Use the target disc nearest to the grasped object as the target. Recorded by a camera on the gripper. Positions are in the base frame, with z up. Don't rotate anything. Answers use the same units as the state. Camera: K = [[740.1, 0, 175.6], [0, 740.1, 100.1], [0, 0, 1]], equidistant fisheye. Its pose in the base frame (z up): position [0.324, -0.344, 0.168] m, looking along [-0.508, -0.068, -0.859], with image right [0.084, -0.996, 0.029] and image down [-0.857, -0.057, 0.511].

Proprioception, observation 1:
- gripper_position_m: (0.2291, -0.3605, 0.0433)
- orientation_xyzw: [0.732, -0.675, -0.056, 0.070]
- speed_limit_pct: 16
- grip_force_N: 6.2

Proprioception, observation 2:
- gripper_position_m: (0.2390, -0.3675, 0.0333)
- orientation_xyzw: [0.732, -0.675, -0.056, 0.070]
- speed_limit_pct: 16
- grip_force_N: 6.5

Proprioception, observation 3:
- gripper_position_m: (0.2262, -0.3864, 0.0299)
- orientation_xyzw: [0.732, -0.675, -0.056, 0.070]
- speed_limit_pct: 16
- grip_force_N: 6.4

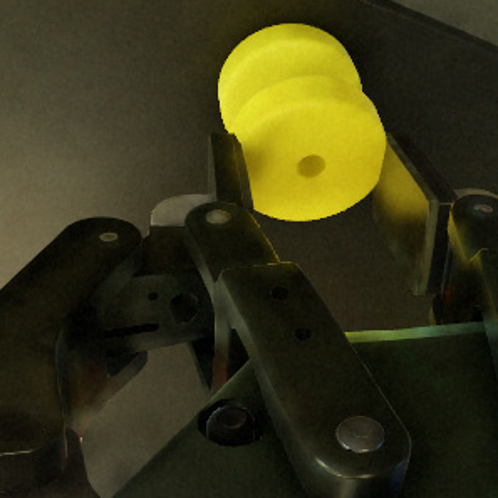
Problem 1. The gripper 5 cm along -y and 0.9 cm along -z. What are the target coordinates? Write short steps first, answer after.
Now at (0.2262, -0.3864, 0.0299)
Move by (0.0000, -0.0500, -0.0090)
x: 0.2262 + 0.0000 = 0.2262
y: -0.3864 - 0.0500 = -0.4364
z: 0.0299 - 0.0090 = 0.0209
Final answer: (0.2262, -0.4364, 0.0209)
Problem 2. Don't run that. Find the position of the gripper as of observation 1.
(0.2291, -0.3605, 0.0433)
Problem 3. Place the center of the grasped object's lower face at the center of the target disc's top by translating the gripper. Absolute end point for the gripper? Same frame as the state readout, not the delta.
(0.2263, -0.3861, 0.0162)
